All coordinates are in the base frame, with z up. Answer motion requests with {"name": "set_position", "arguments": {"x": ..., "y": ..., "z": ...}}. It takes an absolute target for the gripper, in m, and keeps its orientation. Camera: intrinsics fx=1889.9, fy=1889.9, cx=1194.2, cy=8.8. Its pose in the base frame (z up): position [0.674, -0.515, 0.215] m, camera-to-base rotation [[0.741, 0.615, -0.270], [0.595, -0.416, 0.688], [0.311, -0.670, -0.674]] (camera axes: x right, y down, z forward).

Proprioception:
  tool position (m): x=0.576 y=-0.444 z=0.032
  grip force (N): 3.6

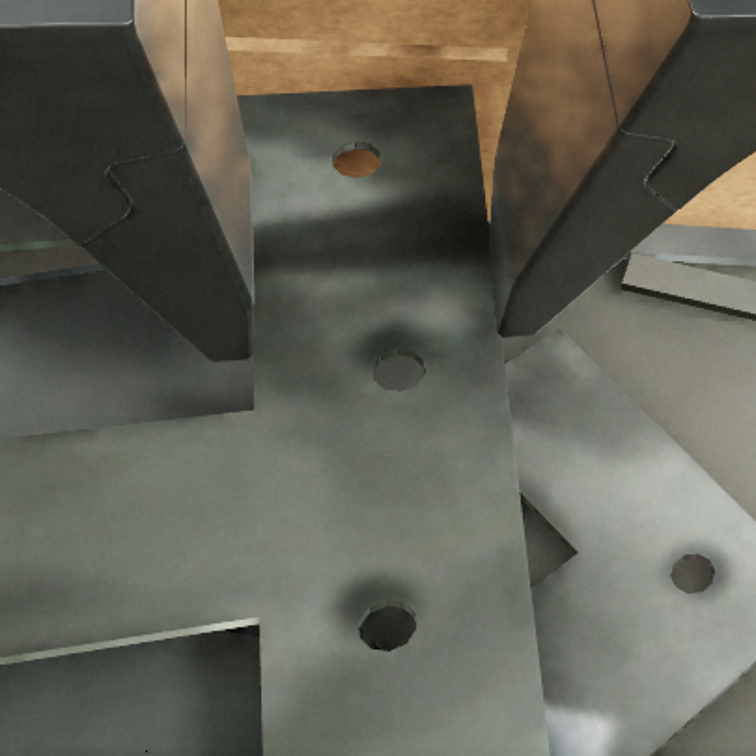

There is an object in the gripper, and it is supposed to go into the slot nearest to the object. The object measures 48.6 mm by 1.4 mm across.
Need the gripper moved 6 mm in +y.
{"name": "set_position", "arguments": {"x": 0.576, "y": -0.438, "z": 0.032}}

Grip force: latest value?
3.6 N

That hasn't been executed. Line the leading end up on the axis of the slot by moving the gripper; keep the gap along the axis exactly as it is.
{"name": "set_position", "arguments": {"x": 0.578, "y": -0.442, "z": 0.034}}
